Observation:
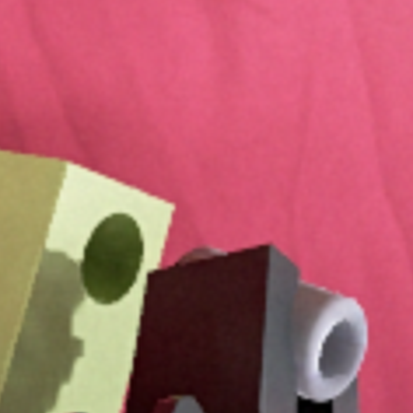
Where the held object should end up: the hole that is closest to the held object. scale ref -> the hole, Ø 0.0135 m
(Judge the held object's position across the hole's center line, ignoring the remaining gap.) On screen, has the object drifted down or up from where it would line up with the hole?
Down
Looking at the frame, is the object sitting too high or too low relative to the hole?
Too low
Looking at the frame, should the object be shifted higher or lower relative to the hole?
Higher
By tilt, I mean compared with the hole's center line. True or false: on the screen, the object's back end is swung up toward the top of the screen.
False
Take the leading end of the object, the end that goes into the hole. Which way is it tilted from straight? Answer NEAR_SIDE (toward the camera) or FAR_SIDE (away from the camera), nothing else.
FAR_SIDE
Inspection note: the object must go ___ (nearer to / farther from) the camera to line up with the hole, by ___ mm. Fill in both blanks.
Farther from, 2 mm
